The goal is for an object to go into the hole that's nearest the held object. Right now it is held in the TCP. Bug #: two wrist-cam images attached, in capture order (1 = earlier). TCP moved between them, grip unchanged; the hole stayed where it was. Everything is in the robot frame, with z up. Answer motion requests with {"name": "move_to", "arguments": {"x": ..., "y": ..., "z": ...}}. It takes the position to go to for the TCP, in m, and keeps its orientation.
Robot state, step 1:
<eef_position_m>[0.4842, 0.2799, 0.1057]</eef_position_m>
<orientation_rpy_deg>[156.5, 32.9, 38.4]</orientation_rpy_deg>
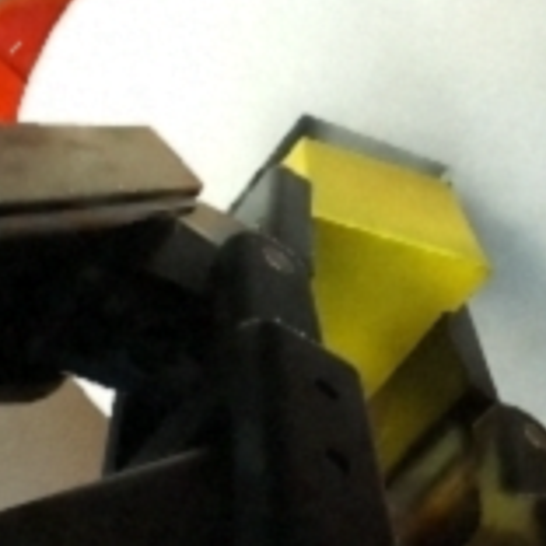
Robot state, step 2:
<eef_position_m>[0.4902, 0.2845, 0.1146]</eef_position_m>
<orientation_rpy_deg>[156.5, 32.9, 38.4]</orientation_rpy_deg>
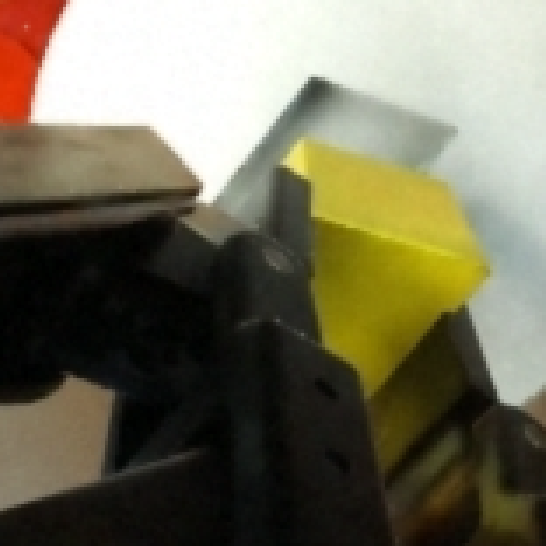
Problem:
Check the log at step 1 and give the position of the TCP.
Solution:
[0.4842, 0.2799, 0.1057]
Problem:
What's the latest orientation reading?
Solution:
[156.5, 32.9, 38.4]
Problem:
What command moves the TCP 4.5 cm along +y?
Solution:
{"name": "move_to", "arguments": {"x": 0.4902, "y": 0.3295, "z": 0.1146}}
